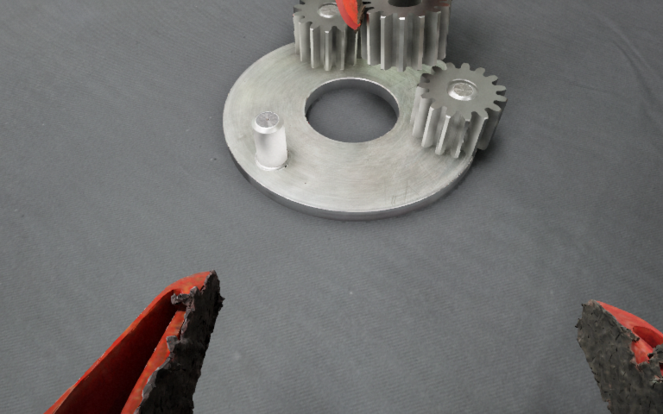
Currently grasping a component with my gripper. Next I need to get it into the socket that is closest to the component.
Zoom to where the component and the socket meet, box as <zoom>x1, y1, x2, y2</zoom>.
<zoom>240, 0, 540, 300</zoom>
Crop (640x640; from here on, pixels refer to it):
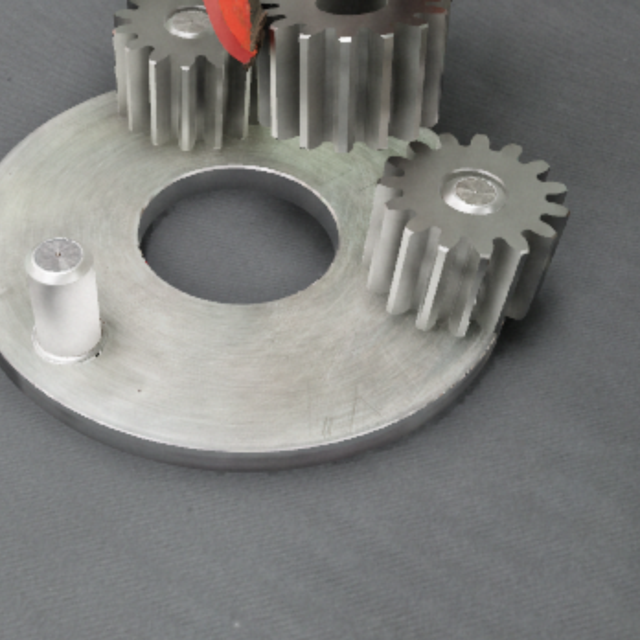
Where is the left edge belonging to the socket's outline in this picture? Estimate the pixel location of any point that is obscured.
(137, 221)
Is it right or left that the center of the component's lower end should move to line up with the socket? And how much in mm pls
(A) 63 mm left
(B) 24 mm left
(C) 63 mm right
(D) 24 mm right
B
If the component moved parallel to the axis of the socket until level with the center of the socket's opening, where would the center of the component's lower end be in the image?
(334, 203)
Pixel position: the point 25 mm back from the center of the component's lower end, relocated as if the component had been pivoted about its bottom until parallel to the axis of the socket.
(363, 13)
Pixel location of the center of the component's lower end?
(348, 112)
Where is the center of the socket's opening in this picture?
(238, 230)
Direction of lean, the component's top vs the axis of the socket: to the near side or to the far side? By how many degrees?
Far side, 10.8 degrees
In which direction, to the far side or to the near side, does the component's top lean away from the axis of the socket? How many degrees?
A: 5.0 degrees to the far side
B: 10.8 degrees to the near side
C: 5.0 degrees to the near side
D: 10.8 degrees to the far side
D
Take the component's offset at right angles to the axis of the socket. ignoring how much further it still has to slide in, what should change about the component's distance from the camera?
make it closer
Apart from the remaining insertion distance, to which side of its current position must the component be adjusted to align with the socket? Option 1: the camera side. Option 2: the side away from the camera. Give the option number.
1
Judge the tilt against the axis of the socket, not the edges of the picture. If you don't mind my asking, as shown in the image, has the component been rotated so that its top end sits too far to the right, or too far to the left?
Its top end sits 5.8° too far to the left.
